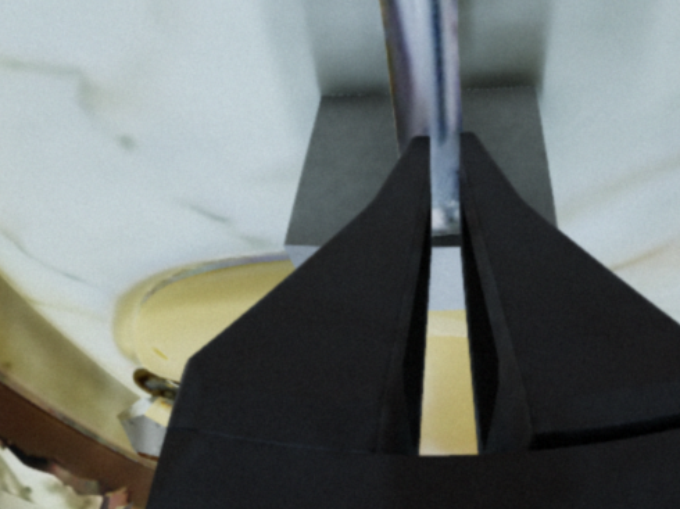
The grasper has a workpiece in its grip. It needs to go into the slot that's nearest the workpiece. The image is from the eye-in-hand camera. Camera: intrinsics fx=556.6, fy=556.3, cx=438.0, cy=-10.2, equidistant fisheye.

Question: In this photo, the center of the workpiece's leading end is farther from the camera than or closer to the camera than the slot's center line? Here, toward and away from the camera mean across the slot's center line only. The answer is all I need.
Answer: Closer
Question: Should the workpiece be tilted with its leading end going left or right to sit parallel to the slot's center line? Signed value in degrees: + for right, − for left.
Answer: 2
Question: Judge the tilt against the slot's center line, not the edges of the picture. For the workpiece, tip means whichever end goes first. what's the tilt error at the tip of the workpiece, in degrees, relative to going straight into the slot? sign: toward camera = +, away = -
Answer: +12°
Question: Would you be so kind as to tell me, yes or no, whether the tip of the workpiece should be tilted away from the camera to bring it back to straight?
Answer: Yes
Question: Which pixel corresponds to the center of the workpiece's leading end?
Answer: [439, 236]
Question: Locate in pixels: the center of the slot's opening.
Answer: [440, 227]
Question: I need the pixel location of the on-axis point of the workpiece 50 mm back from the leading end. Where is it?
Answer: [422, 44]
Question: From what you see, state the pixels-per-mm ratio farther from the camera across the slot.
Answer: 3.3
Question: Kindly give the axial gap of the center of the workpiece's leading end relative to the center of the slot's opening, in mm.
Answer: 3.0 mm
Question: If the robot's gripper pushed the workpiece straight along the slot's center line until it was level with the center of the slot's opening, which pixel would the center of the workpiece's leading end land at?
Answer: [440, 243]
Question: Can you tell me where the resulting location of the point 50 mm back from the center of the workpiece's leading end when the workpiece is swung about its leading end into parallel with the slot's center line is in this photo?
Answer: [416, 78]
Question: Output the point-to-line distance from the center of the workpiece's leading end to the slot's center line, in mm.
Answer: 4.7 mm
